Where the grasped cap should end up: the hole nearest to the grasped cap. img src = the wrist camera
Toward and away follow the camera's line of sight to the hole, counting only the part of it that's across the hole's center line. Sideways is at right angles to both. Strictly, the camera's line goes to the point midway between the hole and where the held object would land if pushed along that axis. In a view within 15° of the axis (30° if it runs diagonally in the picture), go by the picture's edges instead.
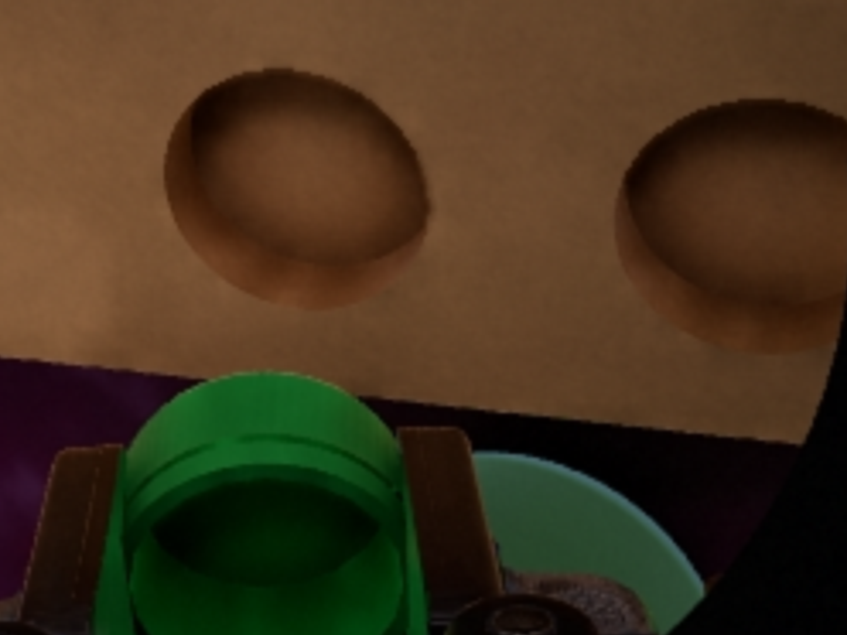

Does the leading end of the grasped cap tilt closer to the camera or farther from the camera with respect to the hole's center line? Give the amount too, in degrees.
Farther, 6.2°
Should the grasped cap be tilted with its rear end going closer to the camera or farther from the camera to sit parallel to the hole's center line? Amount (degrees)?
Farther, 6.2°
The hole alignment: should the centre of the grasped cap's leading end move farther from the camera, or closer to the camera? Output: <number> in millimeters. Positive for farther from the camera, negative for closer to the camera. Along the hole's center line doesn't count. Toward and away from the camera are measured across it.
-11.0
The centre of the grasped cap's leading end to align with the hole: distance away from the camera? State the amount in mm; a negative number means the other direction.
-11.0
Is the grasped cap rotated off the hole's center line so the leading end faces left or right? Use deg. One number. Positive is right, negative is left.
-15.4
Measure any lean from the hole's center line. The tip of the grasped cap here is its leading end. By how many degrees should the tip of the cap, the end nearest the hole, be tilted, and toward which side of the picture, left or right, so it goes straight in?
15.4° to the right
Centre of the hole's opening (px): (294, 193)
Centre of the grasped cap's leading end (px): (264, 478)
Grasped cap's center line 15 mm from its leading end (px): (266, 575)
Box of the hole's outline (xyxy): [164, 70, 428, 309]
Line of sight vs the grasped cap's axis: 38.4°
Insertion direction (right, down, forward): [0.29, -0.52, 0.80]
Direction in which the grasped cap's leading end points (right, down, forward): [0.01, -0.54, 0.84]
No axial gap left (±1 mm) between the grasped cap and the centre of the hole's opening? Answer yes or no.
No
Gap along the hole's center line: 33.2 mm
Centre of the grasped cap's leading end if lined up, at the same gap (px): (206, 355)
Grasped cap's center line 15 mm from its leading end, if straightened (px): (221, 571)
